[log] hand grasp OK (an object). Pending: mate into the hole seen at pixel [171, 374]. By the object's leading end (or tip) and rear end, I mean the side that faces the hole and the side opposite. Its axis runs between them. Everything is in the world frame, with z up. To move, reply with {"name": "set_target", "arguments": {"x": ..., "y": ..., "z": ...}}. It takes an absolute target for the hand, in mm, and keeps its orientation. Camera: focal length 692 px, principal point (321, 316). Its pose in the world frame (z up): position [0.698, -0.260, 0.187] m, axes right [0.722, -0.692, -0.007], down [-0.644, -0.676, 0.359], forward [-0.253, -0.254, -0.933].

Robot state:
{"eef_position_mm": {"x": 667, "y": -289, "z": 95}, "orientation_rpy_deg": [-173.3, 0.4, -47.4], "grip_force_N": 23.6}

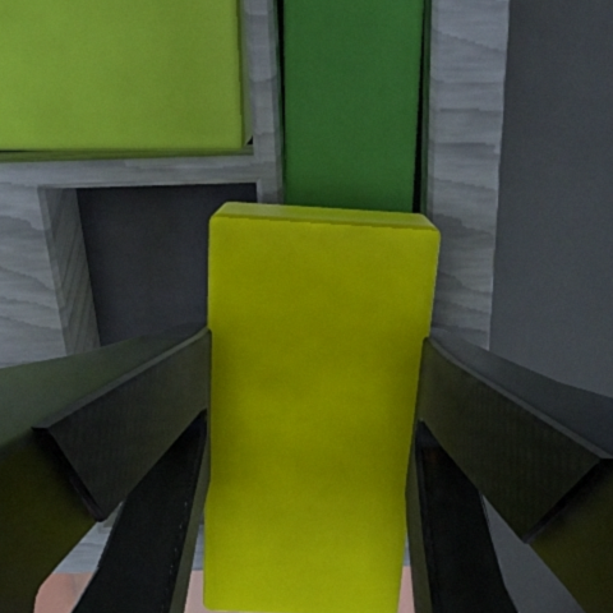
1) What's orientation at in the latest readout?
[-173.3, 0.4, -47.4]
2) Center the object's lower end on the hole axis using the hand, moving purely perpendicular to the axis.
{"name": "set_target", "arguments": {"x": 651, "y": -273, "z": 95}}
